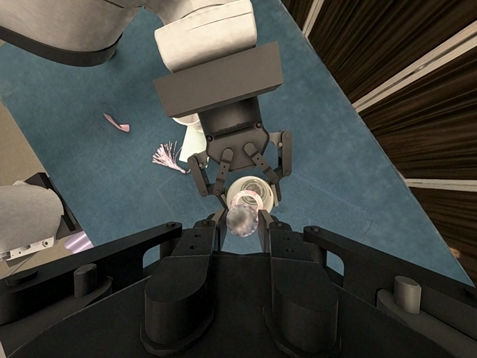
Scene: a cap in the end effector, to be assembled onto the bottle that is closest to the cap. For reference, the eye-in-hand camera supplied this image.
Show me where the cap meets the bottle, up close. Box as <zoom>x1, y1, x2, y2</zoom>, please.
<zoom>180, 160, 280, 260</zoom>
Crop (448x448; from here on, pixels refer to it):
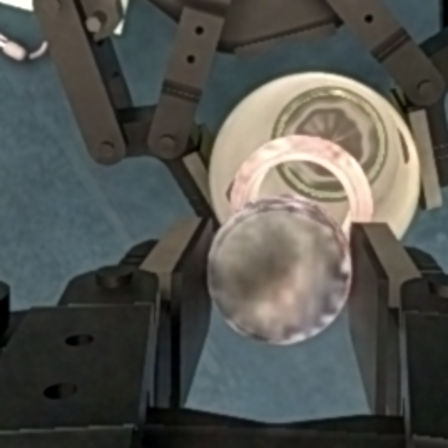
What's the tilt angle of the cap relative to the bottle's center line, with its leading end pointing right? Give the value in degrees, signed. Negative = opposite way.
-2
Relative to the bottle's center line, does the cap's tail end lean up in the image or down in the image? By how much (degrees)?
0°
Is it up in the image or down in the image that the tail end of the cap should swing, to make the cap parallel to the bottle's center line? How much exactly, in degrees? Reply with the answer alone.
0°
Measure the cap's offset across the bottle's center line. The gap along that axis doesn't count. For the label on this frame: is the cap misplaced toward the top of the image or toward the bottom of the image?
Bottom
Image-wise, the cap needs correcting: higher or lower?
Higher
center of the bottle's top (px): [298, 211]
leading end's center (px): [281, 263]
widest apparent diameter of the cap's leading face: 141 px
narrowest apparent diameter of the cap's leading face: 138 px
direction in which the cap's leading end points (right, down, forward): [0.03, -0.03, 1.00]
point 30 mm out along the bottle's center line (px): [295, 251]
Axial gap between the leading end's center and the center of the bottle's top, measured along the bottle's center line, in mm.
Unclear from nearly end-on: roughly 0 to 8 mm. A side view would settle it.
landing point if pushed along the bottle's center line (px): [282, 255]
